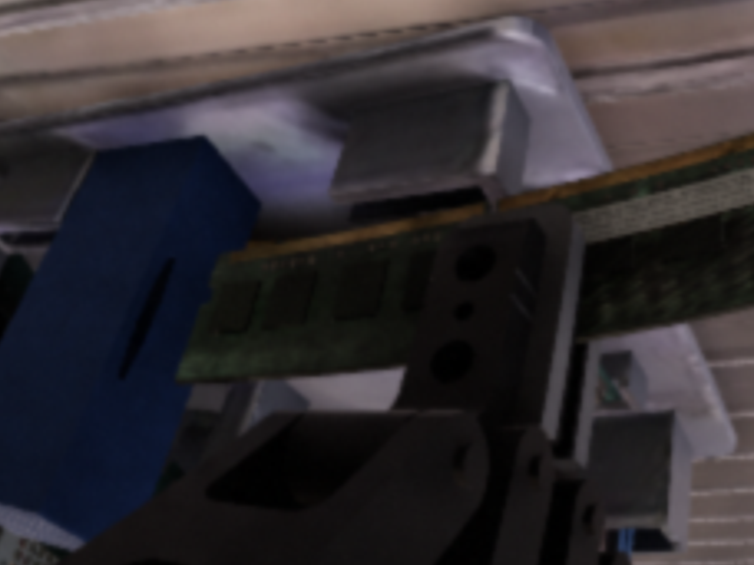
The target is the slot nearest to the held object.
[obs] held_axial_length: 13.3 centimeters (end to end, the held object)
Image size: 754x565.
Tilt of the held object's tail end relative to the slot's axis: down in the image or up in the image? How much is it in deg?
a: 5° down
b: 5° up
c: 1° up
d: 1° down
b
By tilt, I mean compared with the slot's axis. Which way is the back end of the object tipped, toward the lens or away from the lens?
Toward the lens
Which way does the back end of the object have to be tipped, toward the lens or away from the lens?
Away from the lens
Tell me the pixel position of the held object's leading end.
(199, 317)
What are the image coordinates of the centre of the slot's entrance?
(147, 315)
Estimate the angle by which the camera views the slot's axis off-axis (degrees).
47°
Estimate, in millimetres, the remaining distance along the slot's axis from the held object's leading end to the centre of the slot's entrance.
14.1 mm
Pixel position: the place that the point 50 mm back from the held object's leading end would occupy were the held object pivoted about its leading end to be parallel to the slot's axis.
(431, 309)
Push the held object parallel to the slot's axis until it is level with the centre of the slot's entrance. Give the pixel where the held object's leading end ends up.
(147, 316)
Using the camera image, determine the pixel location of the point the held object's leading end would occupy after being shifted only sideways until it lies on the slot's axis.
(199, 315)
